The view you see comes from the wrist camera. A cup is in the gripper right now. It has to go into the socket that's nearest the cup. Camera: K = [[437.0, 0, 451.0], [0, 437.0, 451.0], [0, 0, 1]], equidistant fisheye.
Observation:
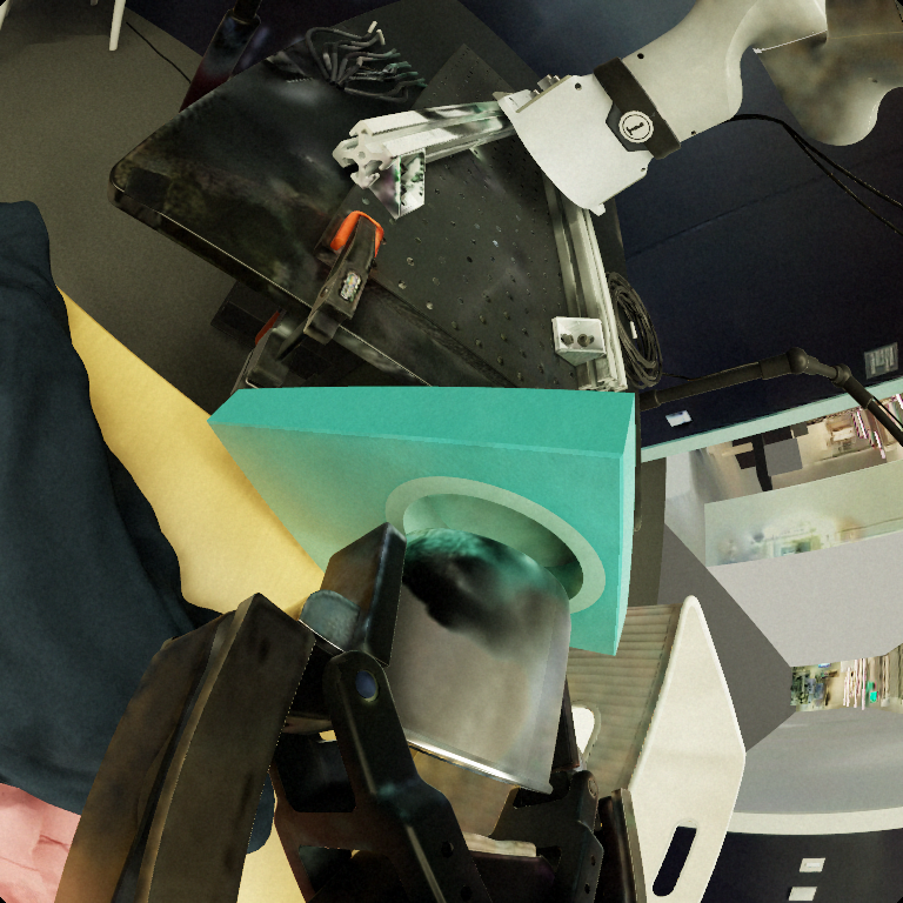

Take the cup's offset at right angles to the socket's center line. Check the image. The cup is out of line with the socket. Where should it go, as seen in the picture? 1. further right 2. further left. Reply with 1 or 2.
2
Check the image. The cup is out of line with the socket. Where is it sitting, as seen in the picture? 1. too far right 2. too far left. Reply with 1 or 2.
1
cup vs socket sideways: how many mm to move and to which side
1 mm, left
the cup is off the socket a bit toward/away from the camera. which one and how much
toward, 10 mm
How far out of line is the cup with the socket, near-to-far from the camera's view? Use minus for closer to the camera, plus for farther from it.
-10 mm
